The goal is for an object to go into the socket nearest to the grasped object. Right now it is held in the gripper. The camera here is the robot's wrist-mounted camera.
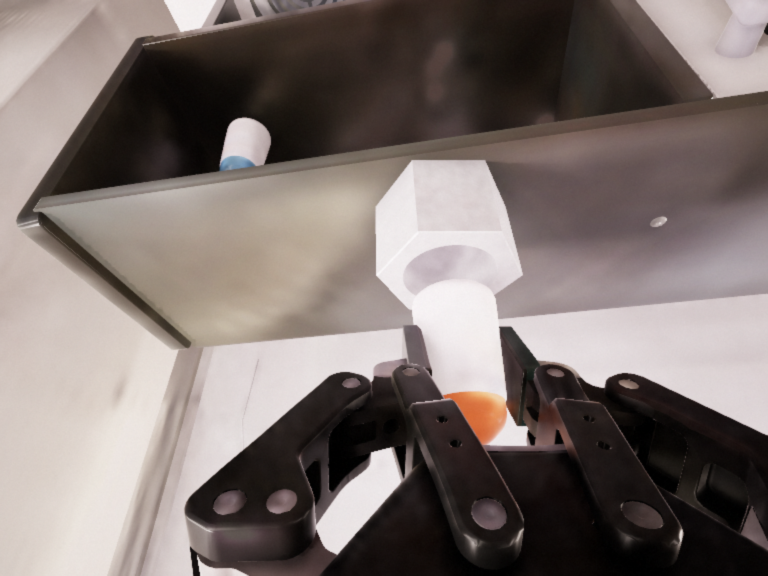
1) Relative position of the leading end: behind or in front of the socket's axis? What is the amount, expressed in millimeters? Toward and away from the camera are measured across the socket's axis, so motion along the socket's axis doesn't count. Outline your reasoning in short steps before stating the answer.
Leading end at [452, 299], socket at [449, 275]
Gap along the axis ≈ 7.4 mm
Pushed straight in, it lands at [450, 285]
Its miss has a component of 9.5 px away from the viewer
Scale that way ≈ 1.35 px/mm
Offset = 9.5 / 1.35 = 7.0 mm
Final answer: behind, 7.0 mm
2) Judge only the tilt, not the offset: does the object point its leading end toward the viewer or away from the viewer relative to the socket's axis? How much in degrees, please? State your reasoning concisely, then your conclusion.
If it were straight, the object would be seen about 57° from end-on
It's seen about 58° from end-on
Its back end leans 58 - 57 = 1° away from the viewer, so its leading end points toward the viewer
Final answer: toward, 1 degree
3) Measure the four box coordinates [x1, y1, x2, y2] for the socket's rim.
[402, 244, 497, 301]
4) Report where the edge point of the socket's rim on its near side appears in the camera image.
[445, 245]
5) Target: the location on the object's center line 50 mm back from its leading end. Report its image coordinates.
[467, 417]
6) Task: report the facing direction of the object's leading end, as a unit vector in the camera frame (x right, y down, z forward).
[-0.01, -0.83, 0.56]
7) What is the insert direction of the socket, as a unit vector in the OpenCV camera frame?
[-0.01, -0.82, 0.58]
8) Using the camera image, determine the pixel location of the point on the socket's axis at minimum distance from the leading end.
[451, 290]
